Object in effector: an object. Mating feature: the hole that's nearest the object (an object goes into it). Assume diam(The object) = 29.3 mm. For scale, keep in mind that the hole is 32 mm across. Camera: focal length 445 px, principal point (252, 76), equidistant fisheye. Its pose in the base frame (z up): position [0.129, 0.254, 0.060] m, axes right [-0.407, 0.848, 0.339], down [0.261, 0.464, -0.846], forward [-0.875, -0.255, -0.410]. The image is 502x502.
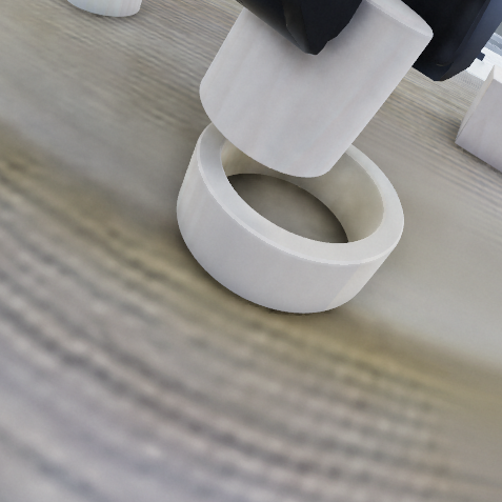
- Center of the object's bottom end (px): (269, 120)
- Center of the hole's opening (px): (307, 174)
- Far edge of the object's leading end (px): (286, 93)
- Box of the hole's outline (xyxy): [222, 121, 385, 241]
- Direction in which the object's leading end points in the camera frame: [-0.49, 0.77, 0.41]
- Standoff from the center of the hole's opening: 4.8 mm
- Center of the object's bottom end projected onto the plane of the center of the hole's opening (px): (260, 139)
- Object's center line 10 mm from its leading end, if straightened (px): (289, 74)
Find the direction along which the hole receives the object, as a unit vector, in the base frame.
[0.00, 0.00, -1.00]
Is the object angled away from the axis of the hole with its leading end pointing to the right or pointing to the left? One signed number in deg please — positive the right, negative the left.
-9
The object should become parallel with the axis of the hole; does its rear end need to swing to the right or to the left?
Left
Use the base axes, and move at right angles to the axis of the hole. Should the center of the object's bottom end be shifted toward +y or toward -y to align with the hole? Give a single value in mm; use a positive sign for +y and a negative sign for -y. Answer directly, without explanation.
11.1
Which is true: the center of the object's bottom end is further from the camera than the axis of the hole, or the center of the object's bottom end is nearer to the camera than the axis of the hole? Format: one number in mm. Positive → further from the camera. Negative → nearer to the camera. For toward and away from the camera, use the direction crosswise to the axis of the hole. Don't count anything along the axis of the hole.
3.8
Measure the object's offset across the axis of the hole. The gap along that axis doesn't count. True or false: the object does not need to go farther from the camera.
True
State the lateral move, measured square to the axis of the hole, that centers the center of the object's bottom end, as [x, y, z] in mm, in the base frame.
[2.4, 11.1, 0.0]
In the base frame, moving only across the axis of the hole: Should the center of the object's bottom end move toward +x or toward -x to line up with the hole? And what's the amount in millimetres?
+x, 2.4 mm
